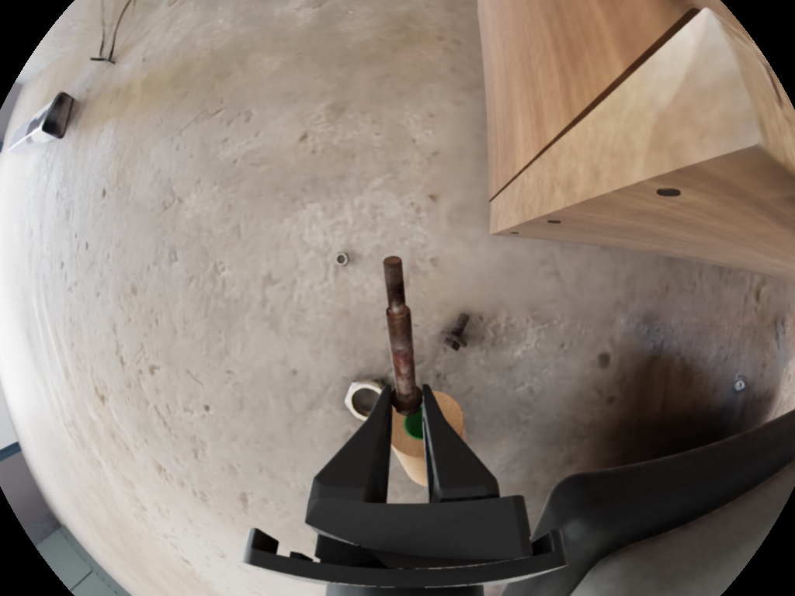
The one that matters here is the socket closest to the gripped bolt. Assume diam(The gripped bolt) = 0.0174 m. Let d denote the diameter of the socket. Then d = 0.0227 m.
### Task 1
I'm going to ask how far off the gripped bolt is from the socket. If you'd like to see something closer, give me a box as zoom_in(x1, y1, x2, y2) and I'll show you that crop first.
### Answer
zoom_in(350, 330, 510, 490)
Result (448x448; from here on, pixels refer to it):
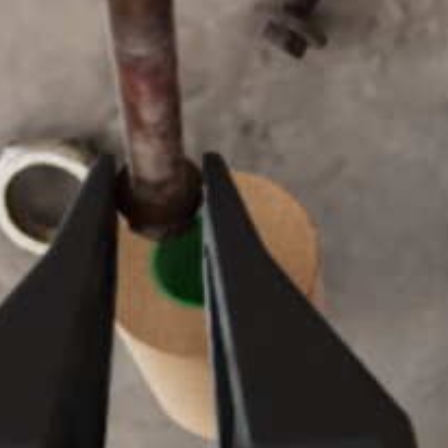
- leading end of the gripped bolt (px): (162, 215)
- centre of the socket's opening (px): (206, 258)
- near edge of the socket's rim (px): (221, 301)
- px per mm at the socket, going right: 4.6
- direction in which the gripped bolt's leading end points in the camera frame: [0.08, 0.80, 0.59]
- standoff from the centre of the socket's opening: 21 mm
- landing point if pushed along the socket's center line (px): (180, 264)
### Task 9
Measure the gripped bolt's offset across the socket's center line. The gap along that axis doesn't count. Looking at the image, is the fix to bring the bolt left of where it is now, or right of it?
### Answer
The fix is to bring it right.
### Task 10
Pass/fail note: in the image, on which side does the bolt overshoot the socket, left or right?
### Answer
Left
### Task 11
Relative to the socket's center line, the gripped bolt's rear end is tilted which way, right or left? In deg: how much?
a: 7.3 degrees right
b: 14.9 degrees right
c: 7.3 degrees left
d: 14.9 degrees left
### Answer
a
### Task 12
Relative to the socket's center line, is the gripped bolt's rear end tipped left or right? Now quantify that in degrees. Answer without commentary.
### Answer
right, 7.3 degrees
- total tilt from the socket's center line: 7.5 degrees
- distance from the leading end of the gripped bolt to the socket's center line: 6 mm
